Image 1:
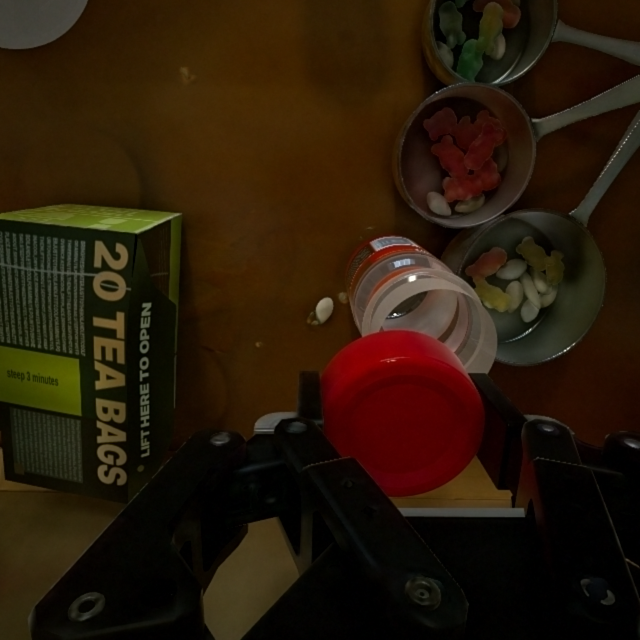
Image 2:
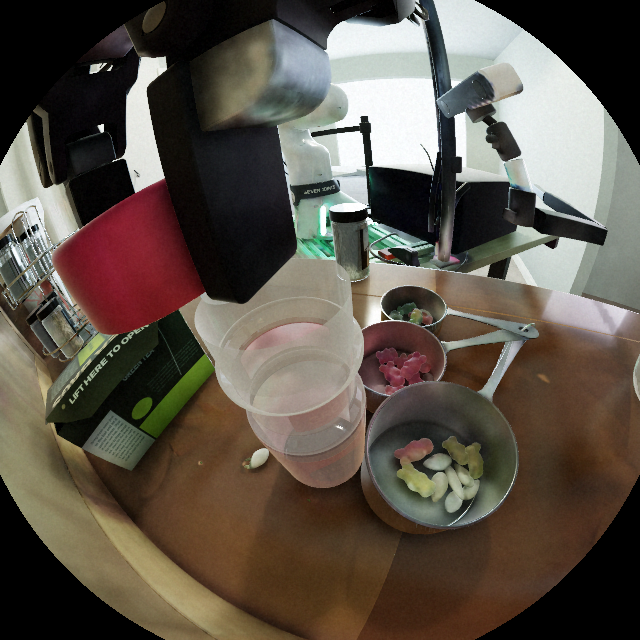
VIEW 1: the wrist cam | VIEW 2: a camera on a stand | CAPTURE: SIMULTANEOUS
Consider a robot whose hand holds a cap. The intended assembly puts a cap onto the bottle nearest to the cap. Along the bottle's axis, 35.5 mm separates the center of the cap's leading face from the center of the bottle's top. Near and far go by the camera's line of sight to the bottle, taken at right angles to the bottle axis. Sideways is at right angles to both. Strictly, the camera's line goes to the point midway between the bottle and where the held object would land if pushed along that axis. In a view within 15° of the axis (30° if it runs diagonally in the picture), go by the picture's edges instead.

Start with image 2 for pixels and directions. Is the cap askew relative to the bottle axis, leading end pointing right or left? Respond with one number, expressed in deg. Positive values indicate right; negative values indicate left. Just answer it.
3
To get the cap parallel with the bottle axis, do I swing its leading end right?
no
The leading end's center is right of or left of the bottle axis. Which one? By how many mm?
21.4 mm left
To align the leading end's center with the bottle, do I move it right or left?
right
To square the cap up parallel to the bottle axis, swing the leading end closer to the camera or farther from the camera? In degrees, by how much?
3° closer
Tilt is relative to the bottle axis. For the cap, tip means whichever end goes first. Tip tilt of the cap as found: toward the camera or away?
As found, the tip is tilted 3° away from the camera.
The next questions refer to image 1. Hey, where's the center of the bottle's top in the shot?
[425, 332]
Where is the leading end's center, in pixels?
[392, 399]
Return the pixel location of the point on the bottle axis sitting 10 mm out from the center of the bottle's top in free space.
[431, 340]
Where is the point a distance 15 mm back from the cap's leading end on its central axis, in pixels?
[399, 424]
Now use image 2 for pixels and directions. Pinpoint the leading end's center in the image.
[172, 259]
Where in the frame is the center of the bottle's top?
[283, 337]
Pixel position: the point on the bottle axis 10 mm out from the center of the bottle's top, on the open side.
[276, 313]
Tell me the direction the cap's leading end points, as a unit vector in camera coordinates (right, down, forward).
[0.16, 0.71, 0.69]
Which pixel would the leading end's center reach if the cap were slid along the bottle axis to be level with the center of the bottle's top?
[220, 354]
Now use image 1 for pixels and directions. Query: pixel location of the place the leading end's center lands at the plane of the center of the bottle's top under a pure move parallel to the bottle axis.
[379, 360]
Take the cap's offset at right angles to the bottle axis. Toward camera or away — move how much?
2.7 mm toward the camera.
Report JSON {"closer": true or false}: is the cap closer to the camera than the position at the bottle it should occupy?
{"closer": false}
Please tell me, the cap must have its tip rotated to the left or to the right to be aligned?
To the left.
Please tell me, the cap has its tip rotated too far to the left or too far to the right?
Too far to the right.
